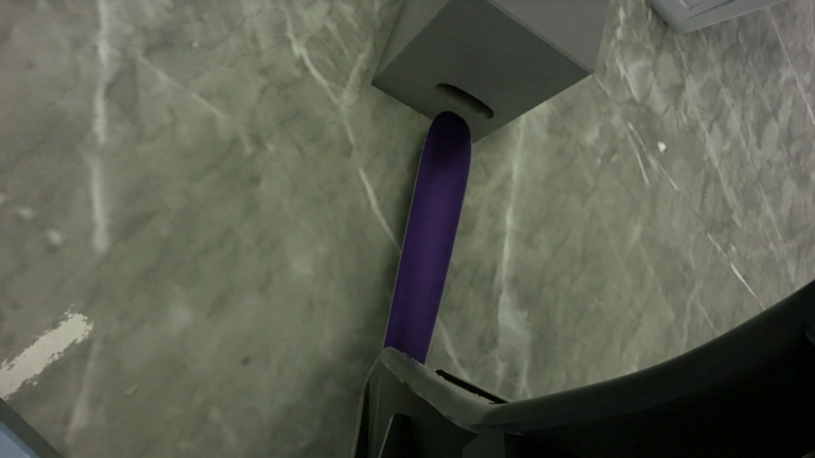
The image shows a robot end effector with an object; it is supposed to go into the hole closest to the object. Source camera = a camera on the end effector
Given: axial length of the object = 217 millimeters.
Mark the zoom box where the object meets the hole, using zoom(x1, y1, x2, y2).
zoom(350, 40, 570, 260)
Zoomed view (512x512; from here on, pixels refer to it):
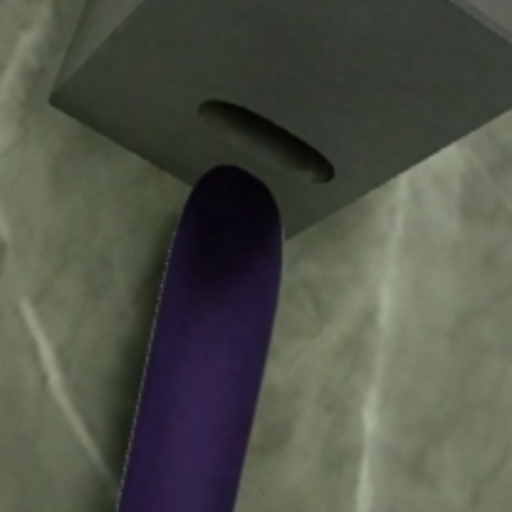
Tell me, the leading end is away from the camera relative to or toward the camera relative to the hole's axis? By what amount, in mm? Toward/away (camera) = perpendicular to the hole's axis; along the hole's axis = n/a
away, 2.6 mm
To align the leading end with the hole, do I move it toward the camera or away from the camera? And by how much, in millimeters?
toward, 2.6 mm
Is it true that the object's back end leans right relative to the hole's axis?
yes
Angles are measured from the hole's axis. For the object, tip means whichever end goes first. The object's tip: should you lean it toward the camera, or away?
toward
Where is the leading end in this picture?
(244, 175)
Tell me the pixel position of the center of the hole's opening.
(267, 142)
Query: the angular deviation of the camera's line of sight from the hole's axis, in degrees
55°
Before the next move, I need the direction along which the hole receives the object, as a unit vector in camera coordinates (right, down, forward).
[0.29, -0.89, 0.35]
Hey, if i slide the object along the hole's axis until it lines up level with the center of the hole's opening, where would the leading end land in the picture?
(252, 149)
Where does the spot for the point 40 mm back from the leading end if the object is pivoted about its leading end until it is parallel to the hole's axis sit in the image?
(166, 424)
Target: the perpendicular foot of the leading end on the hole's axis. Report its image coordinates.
(258, 169)
